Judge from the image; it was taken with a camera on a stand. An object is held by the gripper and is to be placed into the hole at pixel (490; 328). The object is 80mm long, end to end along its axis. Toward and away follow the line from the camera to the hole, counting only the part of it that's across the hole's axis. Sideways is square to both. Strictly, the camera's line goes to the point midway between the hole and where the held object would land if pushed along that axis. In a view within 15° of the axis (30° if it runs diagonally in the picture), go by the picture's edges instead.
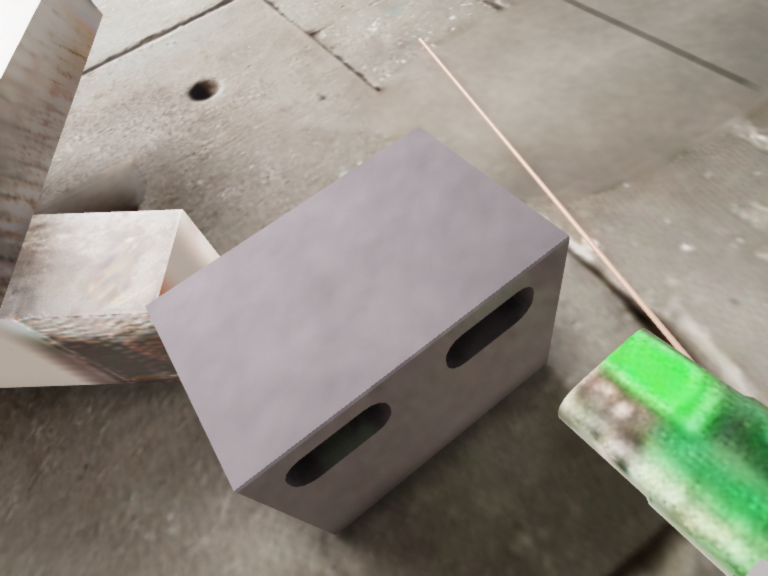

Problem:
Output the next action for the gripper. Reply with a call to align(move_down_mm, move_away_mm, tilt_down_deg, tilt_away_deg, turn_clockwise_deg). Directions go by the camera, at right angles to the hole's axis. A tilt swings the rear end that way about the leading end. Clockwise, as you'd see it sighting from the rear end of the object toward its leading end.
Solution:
align(8.5, 13.4, 3, 4, 0)
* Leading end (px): (602, 373)
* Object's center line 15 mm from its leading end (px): (683, 436)
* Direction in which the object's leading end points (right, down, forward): [-0.57, -0.55, 0.61]
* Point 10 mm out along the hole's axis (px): (522, 359)
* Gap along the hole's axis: 25 mm
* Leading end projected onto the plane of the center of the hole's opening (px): (501, 283)
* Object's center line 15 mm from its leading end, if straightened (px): (679, 440)
